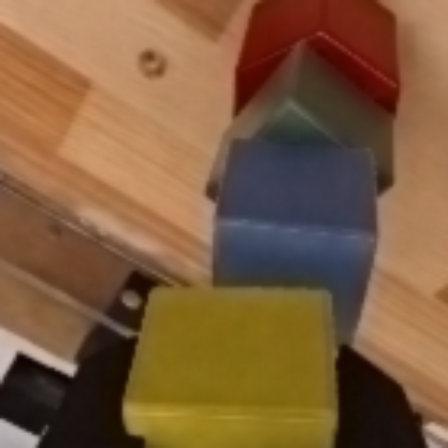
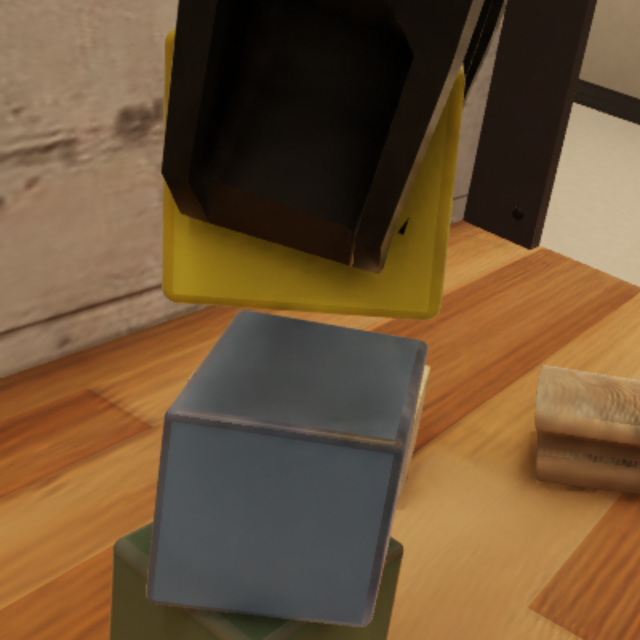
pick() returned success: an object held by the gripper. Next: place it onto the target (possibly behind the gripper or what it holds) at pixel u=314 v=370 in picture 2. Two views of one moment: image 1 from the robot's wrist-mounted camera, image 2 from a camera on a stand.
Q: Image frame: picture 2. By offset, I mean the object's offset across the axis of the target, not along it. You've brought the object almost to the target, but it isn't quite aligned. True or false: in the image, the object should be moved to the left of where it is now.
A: False

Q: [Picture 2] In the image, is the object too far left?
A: Yes

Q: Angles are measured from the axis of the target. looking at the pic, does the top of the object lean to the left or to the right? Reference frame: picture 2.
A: left

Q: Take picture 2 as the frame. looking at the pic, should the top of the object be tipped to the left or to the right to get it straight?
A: right

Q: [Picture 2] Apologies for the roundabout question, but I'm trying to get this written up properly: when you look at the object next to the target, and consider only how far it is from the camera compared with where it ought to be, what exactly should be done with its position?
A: Move it farther from the camera

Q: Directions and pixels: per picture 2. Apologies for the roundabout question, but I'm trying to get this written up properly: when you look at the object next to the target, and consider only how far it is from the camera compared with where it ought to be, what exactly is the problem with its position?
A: It's too close to the camera

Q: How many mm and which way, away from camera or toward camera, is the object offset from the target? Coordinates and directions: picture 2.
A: 6.0 mm toward the camera.

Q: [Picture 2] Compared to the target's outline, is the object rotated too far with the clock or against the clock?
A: against

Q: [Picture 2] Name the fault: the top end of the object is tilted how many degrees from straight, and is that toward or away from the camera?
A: 5 degrees away from the camera
